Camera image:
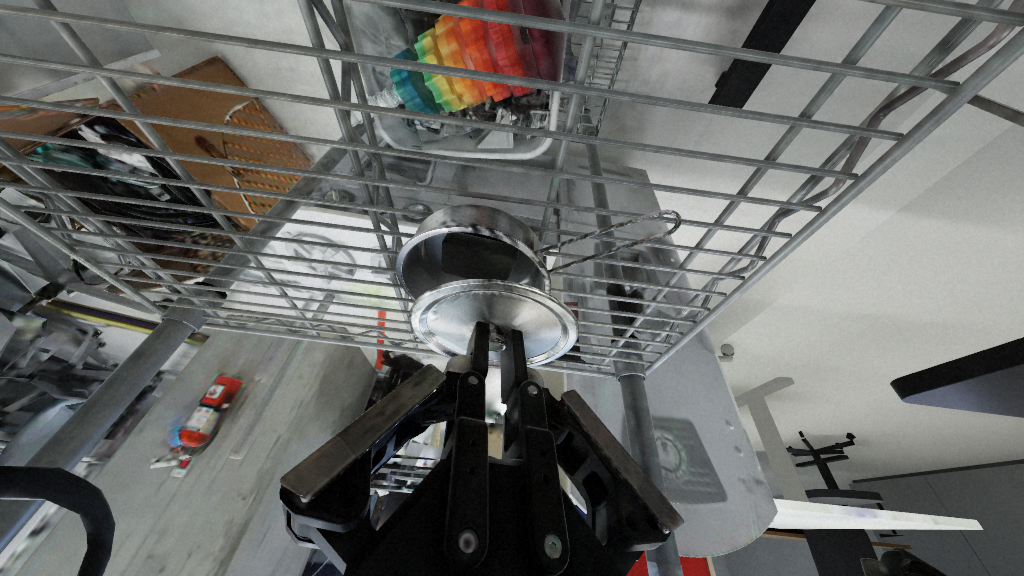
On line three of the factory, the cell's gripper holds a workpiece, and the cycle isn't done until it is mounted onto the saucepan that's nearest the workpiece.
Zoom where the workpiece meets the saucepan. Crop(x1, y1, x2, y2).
crop(320, 120, 700, 500)
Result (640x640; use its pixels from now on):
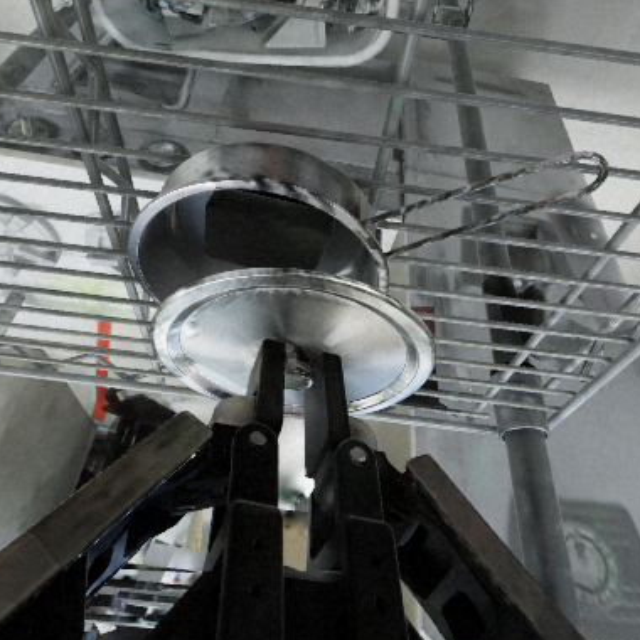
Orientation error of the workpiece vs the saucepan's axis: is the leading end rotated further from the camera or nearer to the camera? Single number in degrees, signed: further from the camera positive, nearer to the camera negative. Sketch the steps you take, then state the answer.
Leading end at [293, 355]
10 mm back along its center line: [290, 380]
If it were straight, that would be at [290, 380]
The difference has a component of 0.0 px further from the camera
At about 1.36 px/mm, that's 0.0 / 1.36 = 0.0 mm
Its back end leans asin(0.0 / 10) = 0° that way
So: 0
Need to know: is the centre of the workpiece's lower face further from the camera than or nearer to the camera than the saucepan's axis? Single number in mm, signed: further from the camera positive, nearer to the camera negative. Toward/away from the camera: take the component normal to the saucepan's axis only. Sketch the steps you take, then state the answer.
Leading end at [293, 355], saucepan at [258, 282]
Gap along the axis ≈ 27.0 mm
Pushed straight on, it lands at [301, 295]
Its miss has a component of 6.3 px further from the camera
Scale that way ≈ 1.57 px/mm
Offset = 6.3 / 1.57 = 4.0 mm
So: 4.0
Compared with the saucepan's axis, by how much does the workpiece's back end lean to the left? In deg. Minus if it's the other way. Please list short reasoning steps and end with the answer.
Leading end at [293, 355]
10 mm back along its center line: [290, 380]
If it were straight, that would be at [290, 380]
The difference has a component of 0.6 px to the right
At about 2.89 px/mm, that's 0.6 / 2.89 = 0.2 mm
Its back end leans asin(0.2 / 10) = 1° that way, so its leading end points to the left
So: -1
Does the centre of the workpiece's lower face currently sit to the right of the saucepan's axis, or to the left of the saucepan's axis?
Right
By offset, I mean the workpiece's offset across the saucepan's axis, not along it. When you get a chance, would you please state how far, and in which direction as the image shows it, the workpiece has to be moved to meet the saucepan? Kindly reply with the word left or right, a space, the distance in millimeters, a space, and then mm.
left 17.2 mm
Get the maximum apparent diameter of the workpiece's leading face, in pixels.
285
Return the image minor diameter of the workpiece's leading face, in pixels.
147
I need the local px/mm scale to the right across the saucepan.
2.6
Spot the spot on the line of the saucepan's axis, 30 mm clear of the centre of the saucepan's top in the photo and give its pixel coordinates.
[244, 349]
